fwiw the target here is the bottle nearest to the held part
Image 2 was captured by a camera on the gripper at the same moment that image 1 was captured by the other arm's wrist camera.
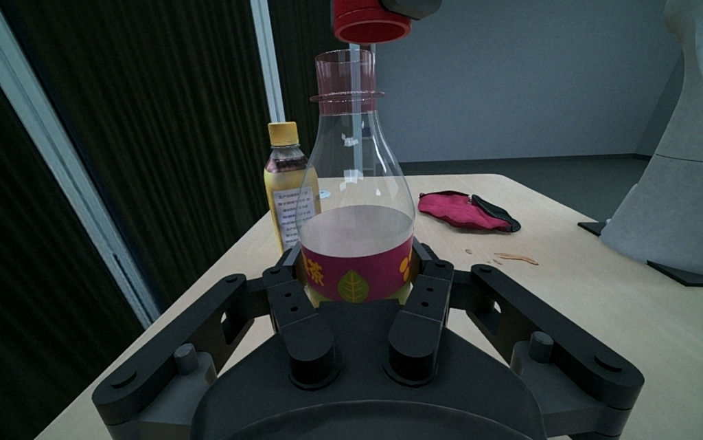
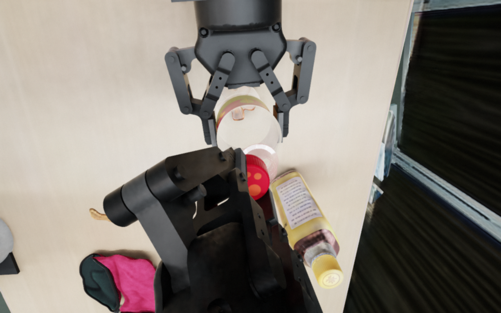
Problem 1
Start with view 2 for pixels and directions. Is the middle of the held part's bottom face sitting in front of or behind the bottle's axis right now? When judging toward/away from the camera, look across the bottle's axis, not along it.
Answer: In front

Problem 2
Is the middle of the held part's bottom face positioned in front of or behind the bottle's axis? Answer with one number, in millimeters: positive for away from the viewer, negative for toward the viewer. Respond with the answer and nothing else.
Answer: -5

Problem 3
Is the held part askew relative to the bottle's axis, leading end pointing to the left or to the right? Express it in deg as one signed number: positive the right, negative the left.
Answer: 2
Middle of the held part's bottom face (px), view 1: [372, 33]
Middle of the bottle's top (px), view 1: [345, 56]
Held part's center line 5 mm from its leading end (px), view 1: [372, 17]
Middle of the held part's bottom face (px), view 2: [246, 172]
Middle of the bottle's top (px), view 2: [260, 171]
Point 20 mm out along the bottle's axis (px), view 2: [265, 185]
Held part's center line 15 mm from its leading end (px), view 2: [248, 183]
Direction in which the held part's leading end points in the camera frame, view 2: [-0.08, -0.41, 0.91]
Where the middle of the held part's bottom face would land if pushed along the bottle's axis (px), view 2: [246, 169]
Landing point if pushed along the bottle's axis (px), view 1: [372, 53]

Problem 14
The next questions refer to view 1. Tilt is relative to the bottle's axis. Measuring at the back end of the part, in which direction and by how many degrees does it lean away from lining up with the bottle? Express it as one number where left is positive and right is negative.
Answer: -2°
